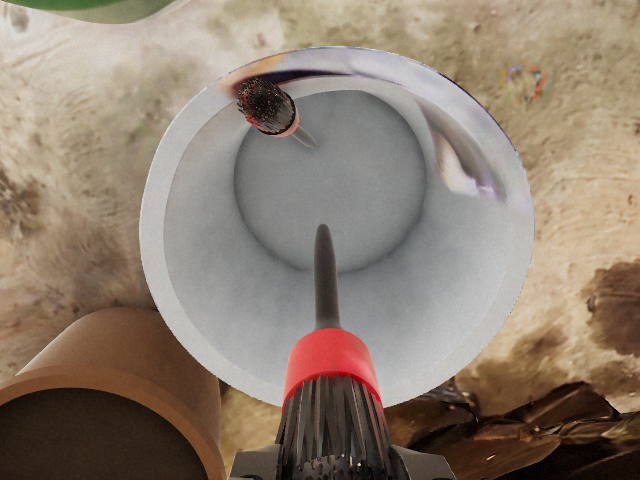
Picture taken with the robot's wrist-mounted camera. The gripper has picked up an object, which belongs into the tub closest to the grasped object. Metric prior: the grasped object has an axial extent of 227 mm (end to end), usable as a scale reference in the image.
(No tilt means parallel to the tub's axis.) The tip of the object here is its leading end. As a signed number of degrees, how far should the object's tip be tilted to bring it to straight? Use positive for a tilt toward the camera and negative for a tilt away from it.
-1.6°
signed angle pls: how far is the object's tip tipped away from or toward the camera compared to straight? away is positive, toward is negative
-1.6°
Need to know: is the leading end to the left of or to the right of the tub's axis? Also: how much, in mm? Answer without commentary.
7.6 mm left
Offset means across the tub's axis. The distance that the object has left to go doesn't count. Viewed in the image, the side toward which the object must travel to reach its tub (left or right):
Right
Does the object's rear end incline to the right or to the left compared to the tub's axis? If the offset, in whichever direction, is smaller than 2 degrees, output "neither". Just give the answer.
neither
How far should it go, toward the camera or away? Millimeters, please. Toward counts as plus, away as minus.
-21.4 mm
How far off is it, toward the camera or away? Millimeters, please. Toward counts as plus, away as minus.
+21.4 mm
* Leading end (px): (322, 227)
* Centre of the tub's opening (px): (337, 242)
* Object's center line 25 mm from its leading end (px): (323, 244)
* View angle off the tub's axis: 20.1 degrees
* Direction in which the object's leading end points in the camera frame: [-0.02, -0.36, 0.93]
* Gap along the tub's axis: 31.9 mm
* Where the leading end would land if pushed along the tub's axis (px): (321, 209)
